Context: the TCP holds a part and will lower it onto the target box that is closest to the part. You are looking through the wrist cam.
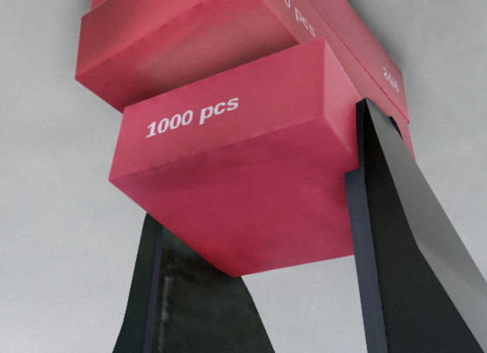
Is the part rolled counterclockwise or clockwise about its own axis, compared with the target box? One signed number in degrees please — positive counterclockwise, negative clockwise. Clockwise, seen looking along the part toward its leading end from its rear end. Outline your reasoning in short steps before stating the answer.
Across its leading end, its midline runs from x=184, y=164 to x=370, y=111
Matched to the target box, that would run from x=190, y=169 to x=365, y=104
So it's rolled about 6° clockwise
So: -6

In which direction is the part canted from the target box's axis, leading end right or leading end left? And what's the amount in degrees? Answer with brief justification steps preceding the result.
Leading end at x=270, y=140
10 mm back along its center line: x=267, y=183
If it were straight, that would be at x=272, y=184
The difference has a component of 4.4 px left
At about 5.53 px/mm, that's 4.4 / 5.53 = 0.8 mm
Its rear end leans asin(0.8 / 10) = 5° that way, so its leading end points right
So: right, 5°

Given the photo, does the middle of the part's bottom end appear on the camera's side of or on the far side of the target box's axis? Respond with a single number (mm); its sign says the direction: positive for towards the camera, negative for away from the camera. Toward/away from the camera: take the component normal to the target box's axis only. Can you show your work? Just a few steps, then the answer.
Leading end at x=270, y=140, target box at x=264, y=134
Gap along the axis ≈ 8.0 mm
Pushed straight on, it lands at x=269, y=107
Its miss has a component of 26.9 px towards the camera
Scale that way ≈ 3.1 px/mm
Offset = 26.9 / 3.1 = 8.7 mm
So: +8.7

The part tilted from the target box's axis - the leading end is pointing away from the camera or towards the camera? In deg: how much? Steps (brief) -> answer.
If it were straight, the part would be seen about 53° from end-on
It's seen about 52° from end-on
Its rear end leans 53 - 52 = 1° towards the camera, so its leading end points away from the camera
So: away, 1°

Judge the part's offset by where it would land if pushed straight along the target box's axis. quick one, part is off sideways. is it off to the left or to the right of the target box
to the right

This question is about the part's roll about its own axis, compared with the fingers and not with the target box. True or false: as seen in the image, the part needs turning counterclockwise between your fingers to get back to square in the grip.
True

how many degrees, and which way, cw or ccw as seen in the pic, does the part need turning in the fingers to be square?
7° ccw

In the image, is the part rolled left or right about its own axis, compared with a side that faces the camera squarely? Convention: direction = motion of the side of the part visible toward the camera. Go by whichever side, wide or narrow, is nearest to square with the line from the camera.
left
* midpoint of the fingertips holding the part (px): x=290, y=175
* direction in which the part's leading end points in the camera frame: [0.09, -0.82, 0.56]
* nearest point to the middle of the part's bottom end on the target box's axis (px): x=265, y=166
